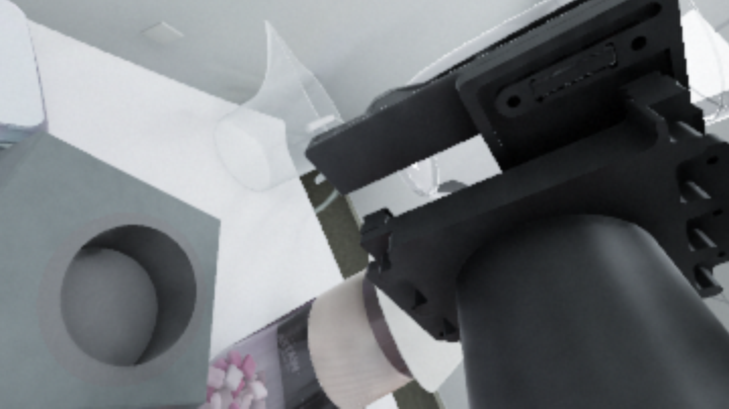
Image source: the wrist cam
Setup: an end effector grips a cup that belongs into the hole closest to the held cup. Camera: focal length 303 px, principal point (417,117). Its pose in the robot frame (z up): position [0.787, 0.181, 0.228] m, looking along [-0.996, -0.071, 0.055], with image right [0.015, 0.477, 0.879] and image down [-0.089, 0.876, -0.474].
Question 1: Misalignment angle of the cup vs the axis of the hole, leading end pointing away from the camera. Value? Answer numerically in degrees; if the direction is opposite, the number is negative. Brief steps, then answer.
If it were straight, the cup would be seen about 89° from end-on
It's seen about 68° from end-on
Its rear end leans 89 - 68 = 21° closer to the camera, so its leading end points farther from the camera
Final answer: 21

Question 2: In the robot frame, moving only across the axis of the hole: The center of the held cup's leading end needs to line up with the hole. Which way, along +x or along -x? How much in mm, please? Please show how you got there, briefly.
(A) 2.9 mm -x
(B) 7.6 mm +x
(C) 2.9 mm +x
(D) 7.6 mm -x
Move down in the image ≈ -4.0 mm, along [0.00, 1.00, 0.00]
Move farther from the camera ≈ 2.9 mm, along [-1.00, 0.00, 0.00]
x: -4.0 × 0.0 + 2.9 × -1.0 = -2.9 mm
Final answer: A

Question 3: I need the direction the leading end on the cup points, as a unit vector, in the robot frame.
[-0.35, -0.08, -0.93]

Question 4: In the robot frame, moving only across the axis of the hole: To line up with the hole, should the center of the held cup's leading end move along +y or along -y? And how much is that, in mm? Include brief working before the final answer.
Move down in the image ≈ -4.0 mm, along [0.00, 1.00, 0.00]
Move farther from the camera ≈ 2.9 mm, along [-1.00, 0.00, 0.00]
y: -4.0 × 1.0 + 2.9 × 0.0 = -4.0 mm
Final answer: -y, 4.0 mm

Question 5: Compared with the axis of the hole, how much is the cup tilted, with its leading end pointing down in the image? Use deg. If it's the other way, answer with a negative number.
-5

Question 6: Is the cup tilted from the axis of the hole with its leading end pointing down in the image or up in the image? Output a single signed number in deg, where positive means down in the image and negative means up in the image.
-5

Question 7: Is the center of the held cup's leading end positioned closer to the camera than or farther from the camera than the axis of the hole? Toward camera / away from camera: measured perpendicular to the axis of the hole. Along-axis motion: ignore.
closer

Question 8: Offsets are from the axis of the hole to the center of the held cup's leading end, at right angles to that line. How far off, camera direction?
2.9 mm too close to the camera.

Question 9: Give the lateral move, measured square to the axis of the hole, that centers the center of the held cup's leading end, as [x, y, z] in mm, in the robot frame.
[-2.9, -4.0, 0.0]
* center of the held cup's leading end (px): (409,149)
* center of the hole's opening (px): (141,287)
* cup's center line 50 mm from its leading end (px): (485,116)
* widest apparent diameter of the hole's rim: 144 px
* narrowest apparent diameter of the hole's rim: 133 px
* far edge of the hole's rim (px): (190,261)
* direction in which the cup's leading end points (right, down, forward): [-0.86, 0.40, 0.30]
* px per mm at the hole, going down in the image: 1.7
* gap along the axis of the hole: 177.4 mm
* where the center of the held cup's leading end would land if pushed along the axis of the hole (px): (139,295)
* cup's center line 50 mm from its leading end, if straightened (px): (479,110)
